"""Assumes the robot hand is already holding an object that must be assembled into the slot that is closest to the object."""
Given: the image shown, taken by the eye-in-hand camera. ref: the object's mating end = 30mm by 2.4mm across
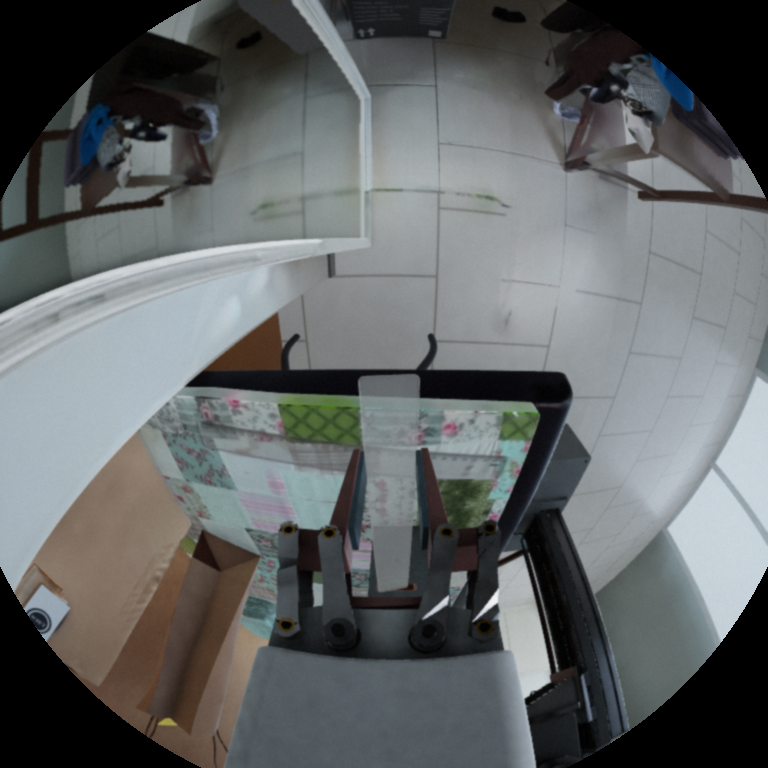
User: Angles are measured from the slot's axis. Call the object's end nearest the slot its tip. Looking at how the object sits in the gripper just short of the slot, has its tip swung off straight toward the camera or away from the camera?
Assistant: Its tip has swung 5° toward the camera.

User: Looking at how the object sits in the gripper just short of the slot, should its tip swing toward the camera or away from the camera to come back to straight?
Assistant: Its tip should swing 5° away from the camera.

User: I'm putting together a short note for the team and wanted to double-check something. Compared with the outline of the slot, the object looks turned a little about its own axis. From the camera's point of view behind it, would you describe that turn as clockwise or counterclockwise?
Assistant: Counterclockwise

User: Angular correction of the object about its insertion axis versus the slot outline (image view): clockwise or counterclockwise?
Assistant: clockwise

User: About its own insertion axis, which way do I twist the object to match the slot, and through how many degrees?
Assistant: Clockwise, through 13 degrees.

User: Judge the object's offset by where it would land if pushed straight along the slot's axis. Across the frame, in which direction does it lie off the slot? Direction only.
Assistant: left

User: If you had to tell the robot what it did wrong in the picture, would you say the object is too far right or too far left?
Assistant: I'd say it's too far left.

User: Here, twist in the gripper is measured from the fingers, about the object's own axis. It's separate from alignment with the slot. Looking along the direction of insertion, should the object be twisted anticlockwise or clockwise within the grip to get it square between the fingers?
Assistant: clockwise

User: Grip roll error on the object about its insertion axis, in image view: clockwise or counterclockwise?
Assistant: counterclockwise

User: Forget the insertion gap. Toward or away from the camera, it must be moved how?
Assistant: Away from the camera

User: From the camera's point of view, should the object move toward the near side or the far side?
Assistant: Toward the far side.

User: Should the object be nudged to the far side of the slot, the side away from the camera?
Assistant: Yes
